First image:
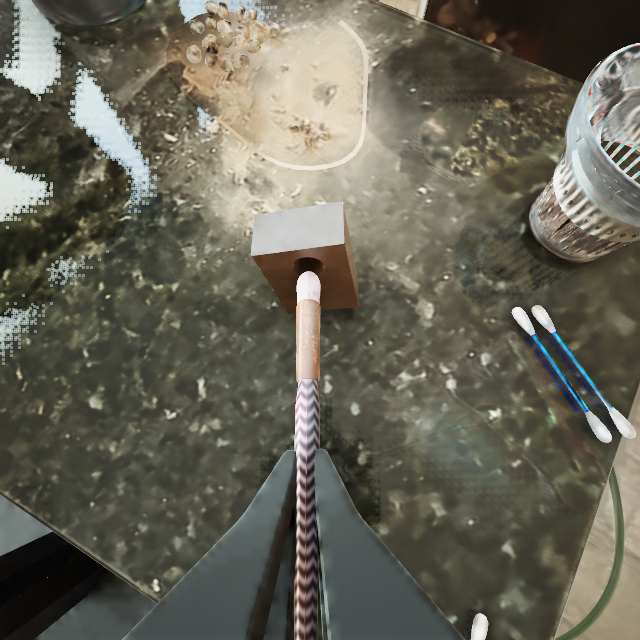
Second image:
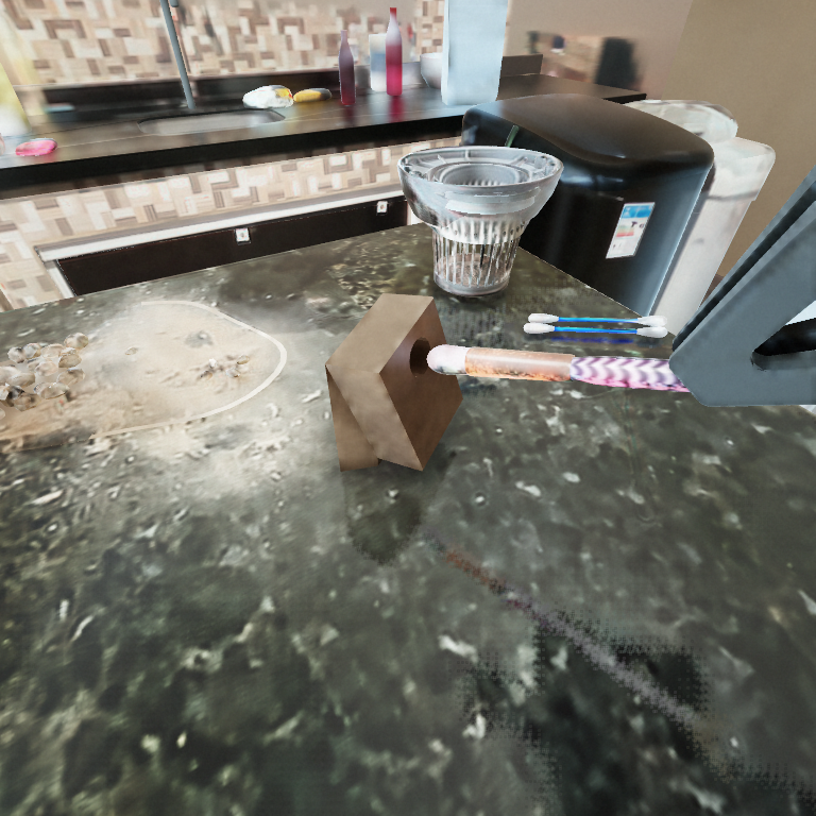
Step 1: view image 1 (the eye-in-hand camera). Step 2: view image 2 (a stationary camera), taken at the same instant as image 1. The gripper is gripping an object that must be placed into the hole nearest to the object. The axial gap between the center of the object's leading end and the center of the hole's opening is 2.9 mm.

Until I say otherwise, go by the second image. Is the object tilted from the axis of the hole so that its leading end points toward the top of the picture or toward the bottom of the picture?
down
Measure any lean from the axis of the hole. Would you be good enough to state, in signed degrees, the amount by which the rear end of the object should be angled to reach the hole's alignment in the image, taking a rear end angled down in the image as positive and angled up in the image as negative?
+4°
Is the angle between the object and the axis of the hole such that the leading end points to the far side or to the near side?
far side
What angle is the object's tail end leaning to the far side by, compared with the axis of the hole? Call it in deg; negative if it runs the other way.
-2
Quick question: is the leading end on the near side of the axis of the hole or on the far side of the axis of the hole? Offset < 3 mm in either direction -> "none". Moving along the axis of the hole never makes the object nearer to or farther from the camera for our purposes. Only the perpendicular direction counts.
none
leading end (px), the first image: [308, 273]
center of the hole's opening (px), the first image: [308, 267]
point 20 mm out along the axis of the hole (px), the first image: [307, 310]
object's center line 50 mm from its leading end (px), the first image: [307, 391]
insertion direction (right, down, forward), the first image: [0.00, -0.90, 0.45]
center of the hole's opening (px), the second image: [420, 357]
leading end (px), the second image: [428, 358]
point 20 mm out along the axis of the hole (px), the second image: [475, 365]
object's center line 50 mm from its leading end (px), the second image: [586, 369]
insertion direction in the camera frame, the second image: [-0.84, -0.18, 0.51]
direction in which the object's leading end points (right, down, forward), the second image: [-0.83, -0.12, 0.55]
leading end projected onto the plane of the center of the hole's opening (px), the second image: [421, 357]
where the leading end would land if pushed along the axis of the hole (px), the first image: [308, 267]
